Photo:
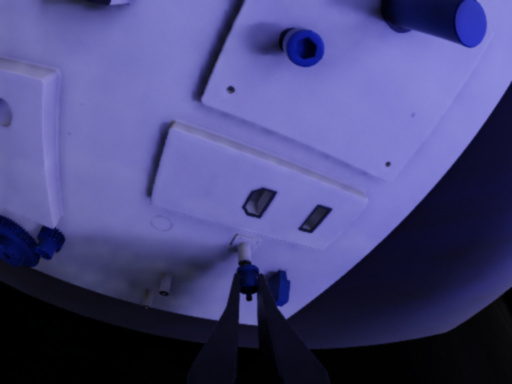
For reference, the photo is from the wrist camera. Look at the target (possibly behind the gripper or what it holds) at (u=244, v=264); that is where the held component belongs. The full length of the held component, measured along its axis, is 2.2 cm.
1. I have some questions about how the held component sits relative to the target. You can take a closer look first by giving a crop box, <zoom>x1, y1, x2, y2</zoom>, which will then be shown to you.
<zoom>200, 230, 300, 330</zoom>
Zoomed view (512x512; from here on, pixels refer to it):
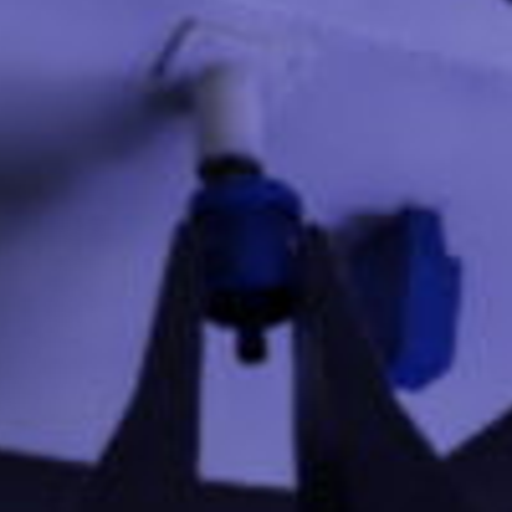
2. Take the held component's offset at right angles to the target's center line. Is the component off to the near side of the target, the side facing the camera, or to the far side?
far
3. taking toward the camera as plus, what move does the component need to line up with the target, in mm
+3.7 mm
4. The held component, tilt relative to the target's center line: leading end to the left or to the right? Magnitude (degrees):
Right, 0.8 degrees
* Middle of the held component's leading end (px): (244, 204)
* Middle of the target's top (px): (229, 174)
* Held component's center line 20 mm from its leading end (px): (248, 344)
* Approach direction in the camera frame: [-0.06, -0.64, 0.76]
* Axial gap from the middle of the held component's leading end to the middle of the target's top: 0.0022 m
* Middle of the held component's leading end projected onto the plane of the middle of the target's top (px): (243, 190)
